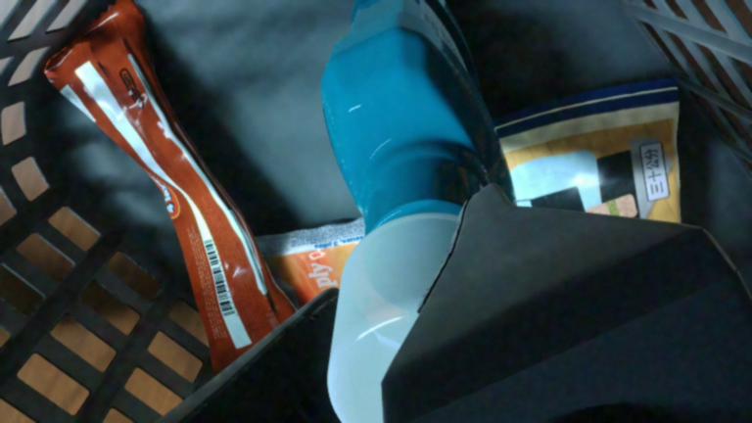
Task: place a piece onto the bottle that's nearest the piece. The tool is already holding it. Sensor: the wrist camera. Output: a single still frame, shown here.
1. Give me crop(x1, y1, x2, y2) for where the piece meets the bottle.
crop(270, 120, 560, 410)
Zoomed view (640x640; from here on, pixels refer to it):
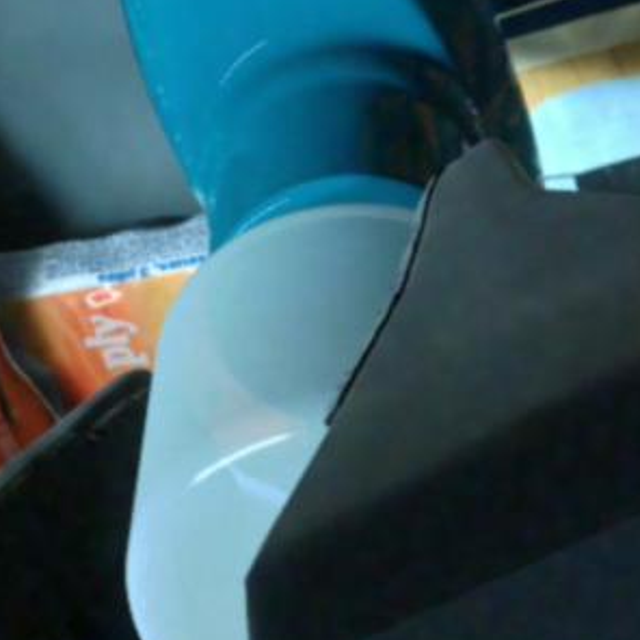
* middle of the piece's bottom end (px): (351, 368)
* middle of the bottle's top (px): (352, 313)
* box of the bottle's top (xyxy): [204, 181, 501, 434]
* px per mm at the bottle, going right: 11.6
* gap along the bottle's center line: 5.0 mm
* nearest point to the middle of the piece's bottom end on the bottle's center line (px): (353, 345)
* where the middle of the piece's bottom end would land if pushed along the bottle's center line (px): (350, 336)
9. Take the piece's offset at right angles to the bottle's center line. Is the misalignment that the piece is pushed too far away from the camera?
Yes
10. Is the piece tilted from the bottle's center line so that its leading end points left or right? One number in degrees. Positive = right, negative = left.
-1
